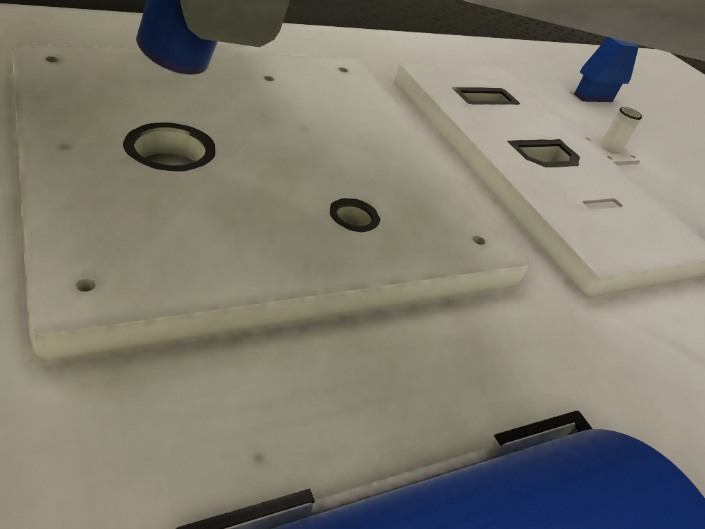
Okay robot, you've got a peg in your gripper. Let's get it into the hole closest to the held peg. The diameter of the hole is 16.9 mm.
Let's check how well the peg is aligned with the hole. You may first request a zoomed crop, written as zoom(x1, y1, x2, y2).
zoom(30, 0, 310, 280)
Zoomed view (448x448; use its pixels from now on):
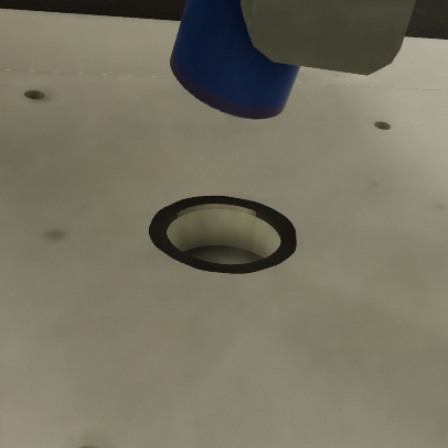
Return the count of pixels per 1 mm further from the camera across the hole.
3.5
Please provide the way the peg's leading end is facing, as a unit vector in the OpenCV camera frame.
[-0.47, 0.63, 0.62]
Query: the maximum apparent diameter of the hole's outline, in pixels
115 px
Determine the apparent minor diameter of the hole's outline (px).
59 px
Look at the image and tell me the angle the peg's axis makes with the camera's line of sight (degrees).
60.9 degrees
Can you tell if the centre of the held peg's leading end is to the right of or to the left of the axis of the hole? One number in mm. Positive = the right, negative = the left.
0
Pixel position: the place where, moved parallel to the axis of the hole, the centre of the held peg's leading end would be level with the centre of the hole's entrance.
[223, 233]
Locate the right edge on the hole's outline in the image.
[281, 237]
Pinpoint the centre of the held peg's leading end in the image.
[228, 84]
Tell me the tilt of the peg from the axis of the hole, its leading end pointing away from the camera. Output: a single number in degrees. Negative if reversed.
5.8
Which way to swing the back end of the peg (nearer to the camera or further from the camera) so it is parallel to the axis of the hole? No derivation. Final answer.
Further
